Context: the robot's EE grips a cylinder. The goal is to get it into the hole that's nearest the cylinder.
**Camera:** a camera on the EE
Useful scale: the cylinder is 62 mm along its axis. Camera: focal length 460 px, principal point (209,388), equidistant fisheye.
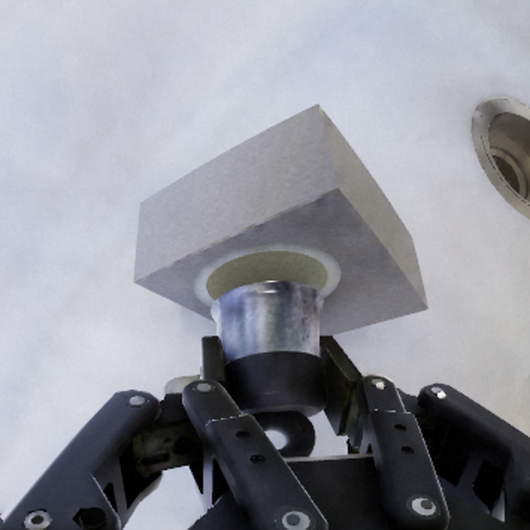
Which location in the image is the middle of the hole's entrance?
(267,284)

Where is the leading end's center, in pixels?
(267,307)

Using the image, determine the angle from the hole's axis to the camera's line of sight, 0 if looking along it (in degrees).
61°

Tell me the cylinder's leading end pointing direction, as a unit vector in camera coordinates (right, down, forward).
[-0.01, -0.96, 0.29]

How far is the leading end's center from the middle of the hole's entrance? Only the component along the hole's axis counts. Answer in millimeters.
3 mm

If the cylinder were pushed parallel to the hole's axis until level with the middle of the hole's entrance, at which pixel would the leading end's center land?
(266,300)

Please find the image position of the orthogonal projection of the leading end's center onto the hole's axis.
(267,291)

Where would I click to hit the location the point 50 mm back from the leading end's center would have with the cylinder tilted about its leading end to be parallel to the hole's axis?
(273,439)

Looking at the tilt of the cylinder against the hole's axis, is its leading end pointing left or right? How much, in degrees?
0°

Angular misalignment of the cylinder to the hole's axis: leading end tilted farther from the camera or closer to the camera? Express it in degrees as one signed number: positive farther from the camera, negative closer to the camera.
0

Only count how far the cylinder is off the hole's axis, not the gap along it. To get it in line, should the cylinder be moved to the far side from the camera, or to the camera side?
To the camera side, 13 mm.

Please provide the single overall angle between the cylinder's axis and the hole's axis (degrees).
0°
